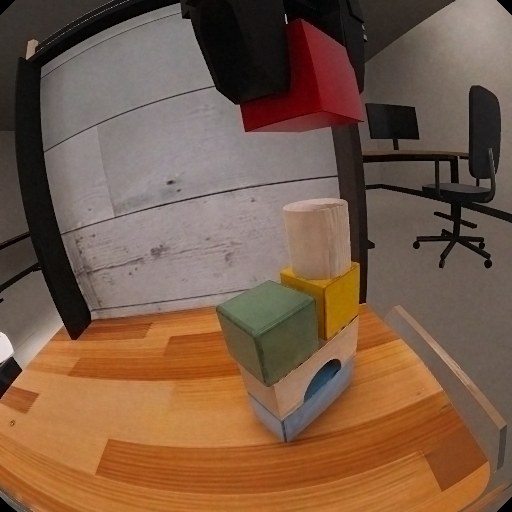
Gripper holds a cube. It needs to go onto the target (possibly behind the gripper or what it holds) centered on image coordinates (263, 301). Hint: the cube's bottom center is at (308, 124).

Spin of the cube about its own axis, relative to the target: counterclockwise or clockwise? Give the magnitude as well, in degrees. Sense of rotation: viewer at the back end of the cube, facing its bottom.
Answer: counterclockwise, 8 degrees
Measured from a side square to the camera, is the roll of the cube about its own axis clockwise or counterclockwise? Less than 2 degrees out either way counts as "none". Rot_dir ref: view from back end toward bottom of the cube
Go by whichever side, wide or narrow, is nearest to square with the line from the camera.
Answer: clockwise
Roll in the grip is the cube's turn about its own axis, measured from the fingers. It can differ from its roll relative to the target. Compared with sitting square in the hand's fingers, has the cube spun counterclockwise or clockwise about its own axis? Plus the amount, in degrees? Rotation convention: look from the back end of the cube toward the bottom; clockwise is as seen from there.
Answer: counterclockwise, 8 degrees
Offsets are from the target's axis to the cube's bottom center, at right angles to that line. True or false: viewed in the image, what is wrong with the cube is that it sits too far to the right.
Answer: True
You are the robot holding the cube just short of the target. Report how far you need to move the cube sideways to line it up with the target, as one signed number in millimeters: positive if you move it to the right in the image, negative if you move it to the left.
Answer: -24.3 mm
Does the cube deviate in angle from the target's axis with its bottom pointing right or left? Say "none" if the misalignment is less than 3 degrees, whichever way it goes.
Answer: none
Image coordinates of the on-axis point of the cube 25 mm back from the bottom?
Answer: (294, 57)
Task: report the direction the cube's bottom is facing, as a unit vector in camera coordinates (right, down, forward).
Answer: [0.17, 0.92, 0.35]
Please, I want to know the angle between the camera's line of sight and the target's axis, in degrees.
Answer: 59 degrees
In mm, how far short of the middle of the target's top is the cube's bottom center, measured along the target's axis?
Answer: 61.7 mm
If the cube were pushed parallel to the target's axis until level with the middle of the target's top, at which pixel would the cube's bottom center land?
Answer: (325, 292)
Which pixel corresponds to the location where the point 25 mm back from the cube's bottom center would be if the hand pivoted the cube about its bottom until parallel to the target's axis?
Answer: (294, 57)
